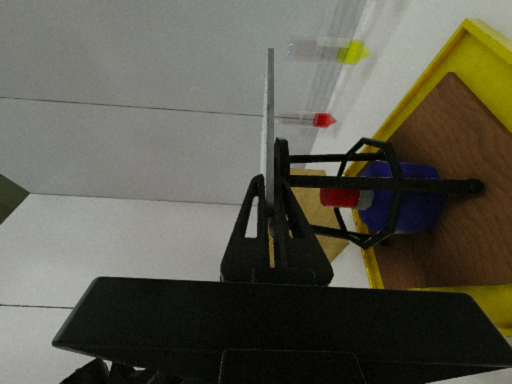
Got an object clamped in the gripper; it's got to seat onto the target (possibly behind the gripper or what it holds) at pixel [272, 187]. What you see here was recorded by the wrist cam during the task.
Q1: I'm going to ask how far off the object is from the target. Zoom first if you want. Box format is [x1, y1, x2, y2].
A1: [90, 0, 400, 310]
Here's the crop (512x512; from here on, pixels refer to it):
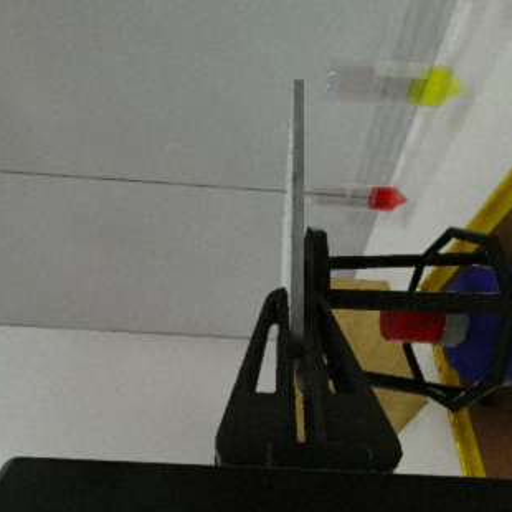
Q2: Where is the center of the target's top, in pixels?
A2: (301, 310)
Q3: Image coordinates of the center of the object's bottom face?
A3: (291, 269)
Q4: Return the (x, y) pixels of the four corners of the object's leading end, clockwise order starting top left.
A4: (303, 79), (303, 358), (284, 387), (287, 236)
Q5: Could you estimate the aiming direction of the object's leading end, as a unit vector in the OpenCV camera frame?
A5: [1.00, 0.03, 0.01]
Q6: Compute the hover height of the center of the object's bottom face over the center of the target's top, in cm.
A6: 0.71 cm
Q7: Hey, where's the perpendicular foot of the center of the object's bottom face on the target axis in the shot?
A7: (289, 309)
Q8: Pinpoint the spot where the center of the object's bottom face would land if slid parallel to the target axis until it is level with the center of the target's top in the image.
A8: (304, 270)
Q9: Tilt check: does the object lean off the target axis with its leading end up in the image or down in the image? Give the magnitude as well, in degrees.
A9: Up, 1°
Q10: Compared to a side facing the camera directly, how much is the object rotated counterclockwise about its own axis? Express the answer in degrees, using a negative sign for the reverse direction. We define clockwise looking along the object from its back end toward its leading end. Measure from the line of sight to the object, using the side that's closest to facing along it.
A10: 27
